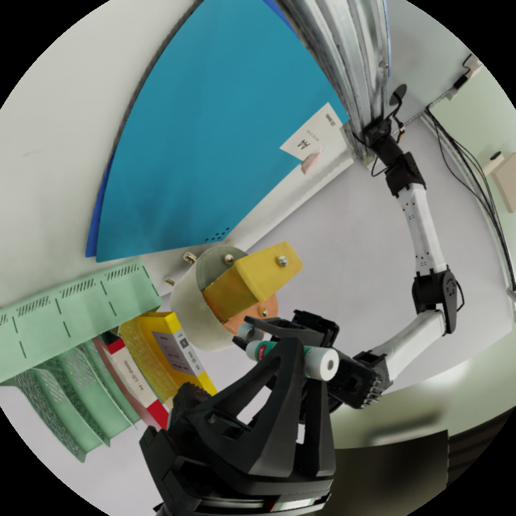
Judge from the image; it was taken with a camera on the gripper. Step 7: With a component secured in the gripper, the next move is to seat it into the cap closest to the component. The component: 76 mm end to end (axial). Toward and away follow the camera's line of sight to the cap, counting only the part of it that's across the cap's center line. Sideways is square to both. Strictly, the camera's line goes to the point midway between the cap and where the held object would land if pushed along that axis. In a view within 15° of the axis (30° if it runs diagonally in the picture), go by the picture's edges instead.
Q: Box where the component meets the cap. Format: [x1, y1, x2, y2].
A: [200, 290, 300, 390]
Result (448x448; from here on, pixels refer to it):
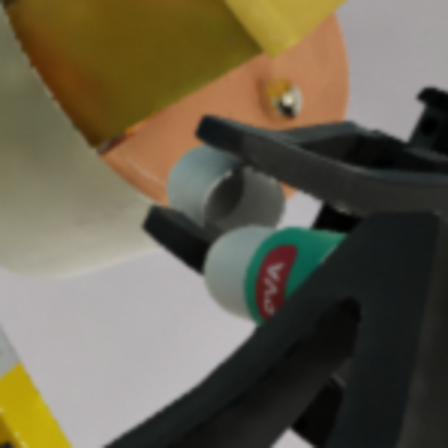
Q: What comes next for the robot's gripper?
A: Tilt the component's tail end 15° toward the bottom of the picture, pivoting on its leading end. Move the component 9.6 mm toward the top of the picture and 4.2 mm away from the viewer. Then push it straight in.
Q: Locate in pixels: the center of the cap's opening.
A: (243, 211)
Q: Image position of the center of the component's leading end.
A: (237, 269)
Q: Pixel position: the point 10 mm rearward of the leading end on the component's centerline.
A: (269, 277)
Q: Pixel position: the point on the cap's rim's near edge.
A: (213, 187)
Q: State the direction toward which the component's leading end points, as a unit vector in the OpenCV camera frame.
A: [-0.58, 0.22, 0.78]
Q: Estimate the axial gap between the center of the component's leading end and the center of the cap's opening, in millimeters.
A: 18.5
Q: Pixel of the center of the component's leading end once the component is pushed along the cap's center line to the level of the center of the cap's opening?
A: (199, 237)
